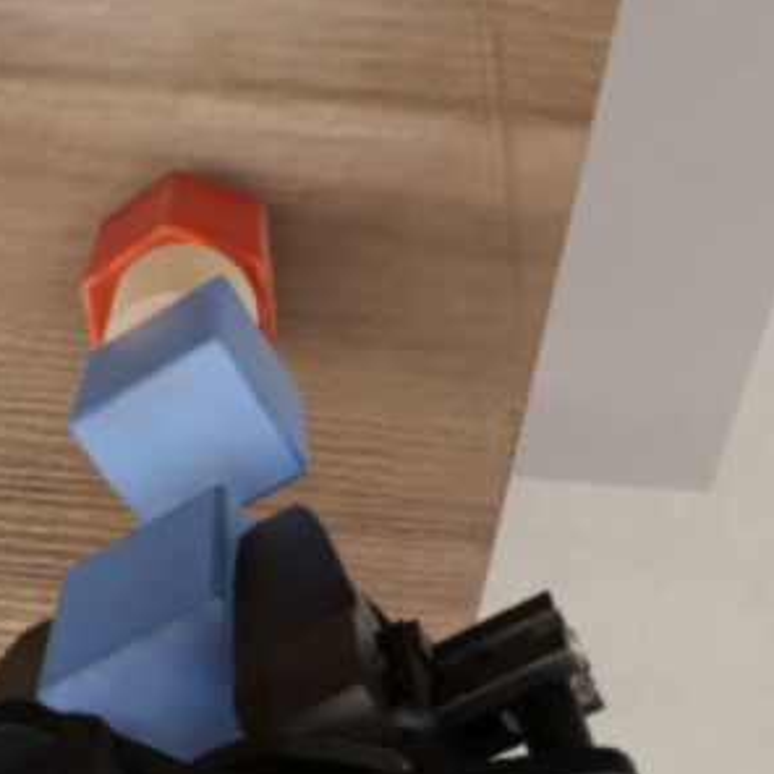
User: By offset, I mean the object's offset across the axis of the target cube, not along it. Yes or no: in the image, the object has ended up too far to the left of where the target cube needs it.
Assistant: No
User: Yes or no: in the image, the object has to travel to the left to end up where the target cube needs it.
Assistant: Yes
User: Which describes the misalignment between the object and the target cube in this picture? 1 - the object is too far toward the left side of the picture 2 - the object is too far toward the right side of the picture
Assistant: 2
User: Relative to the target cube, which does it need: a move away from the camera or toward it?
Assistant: toward
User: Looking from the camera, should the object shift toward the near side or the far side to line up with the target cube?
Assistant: Near side
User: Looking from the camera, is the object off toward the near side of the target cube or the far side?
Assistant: Far side
